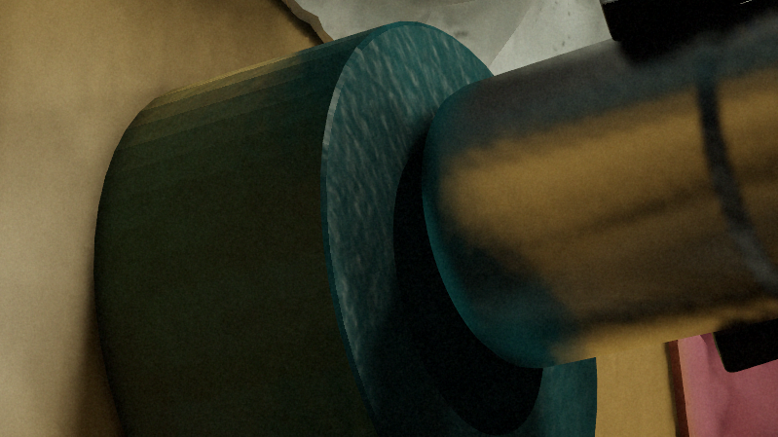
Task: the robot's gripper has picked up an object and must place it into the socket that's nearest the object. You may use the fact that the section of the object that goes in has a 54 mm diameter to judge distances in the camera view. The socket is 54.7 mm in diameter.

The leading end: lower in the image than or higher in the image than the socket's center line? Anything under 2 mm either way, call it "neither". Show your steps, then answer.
Leading end at (484, 231), socket at (472, 286)
Gap along the axis ≈ 2.3 mm
Pushed straight in, it lands at (473, 234)
Its miss has a component of 49.8 px toward the top of the picture
Scale that way ≈ 5.51 px/mm
Offset = 49.8 / 5.51 = 9.0 mm
Answer: Higher

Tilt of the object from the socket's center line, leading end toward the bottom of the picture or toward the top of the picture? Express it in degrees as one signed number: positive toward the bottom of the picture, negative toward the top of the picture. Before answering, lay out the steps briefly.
Leading end at (484, 231)
50 mm back along its center line: (736, 164)
If it were straight, that would be at (736, 168)
The difference has a component of 3.5 px toward the top of the picture
At about 5.79 px/mm, that's 3.5 / 5.79 = 0.6 mm
Its back end leans asin(0.6 / 50) = 1° that way, so its leading end points toward the bottom of the picture
Answer: 1

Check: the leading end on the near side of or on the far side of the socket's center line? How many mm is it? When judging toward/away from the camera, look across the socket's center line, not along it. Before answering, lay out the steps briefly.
Leading end at (484, 231), socket at (472, 286)
Gap along the axis ≈ 2.3 mm
Pushed straight in, it lands at (473, 234)
Its miss has a component of 13.9 px to the far side
Scale that way ≈ 2.47 px/mm
Offset = 13.9 / 2.47 = 5.6 mm
Answer: Far side, 5.6 mm

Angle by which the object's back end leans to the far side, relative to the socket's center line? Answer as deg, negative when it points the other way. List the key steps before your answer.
If it were straight, the object would be seen about 64° from end-on
It's seen about 64° from end-on
Its back end leans 64 - 64 = 0°
Answer: 0
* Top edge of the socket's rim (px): (435, 139)
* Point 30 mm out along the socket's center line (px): (621, 250)
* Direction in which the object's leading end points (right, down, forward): [-0.83, 0.25, 0.49]
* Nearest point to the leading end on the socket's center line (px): (482, 283)
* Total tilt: 1°
